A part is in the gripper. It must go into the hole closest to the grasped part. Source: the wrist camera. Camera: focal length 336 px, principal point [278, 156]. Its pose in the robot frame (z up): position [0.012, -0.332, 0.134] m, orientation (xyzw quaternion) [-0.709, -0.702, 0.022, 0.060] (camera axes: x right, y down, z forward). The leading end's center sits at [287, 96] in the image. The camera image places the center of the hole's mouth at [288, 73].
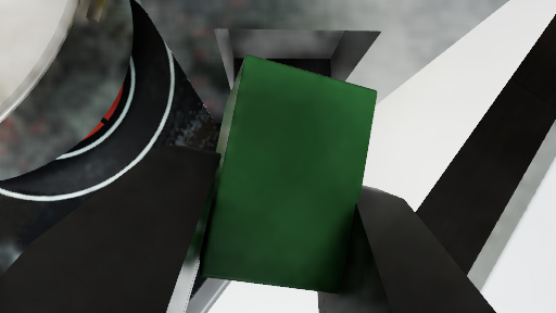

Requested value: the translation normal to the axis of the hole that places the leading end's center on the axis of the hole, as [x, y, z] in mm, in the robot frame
[0.0, 0.4, 0.3]
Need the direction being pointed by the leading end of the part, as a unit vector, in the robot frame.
[-0.98, 0.20, 0.02]
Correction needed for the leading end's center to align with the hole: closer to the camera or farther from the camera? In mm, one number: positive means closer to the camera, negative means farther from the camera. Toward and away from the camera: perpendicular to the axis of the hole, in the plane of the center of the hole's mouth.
+0.3
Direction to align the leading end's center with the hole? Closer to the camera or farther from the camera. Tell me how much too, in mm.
0.3 mm closer
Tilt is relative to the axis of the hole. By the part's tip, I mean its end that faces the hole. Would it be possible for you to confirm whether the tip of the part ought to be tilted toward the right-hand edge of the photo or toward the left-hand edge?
It ought to be tilted toward the left-hand edge.
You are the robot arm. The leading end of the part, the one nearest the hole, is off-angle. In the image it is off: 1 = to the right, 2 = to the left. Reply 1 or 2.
1
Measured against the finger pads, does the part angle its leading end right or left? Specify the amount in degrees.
1 degree left
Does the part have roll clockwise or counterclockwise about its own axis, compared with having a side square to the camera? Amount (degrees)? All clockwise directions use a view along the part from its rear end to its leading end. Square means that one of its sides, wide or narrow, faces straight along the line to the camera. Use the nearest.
12 degrees clockwise
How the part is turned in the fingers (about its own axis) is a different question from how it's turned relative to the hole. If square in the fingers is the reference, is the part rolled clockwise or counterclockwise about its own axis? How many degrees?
7 degrees clockwise
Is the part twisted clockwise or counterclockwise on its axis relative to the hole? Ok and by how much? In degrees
11 degrees clockwise
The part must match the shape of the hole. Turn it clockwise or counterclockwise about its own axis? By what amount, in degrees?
11 degrees counterclockwise
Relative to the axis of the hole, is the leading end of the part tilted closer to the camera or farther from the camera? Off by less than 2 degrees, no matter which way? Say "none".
none
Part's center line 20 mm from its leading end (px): [271, 180]
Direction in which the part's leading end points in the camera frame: [0.19, -0.98, 0.10]
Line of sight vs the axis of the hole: 70 degrees
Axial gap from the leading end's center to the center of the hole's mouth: 5.5 mm
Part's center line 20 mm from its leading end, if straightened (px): [288, 182]
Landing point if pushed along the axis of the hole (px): [286, 74]
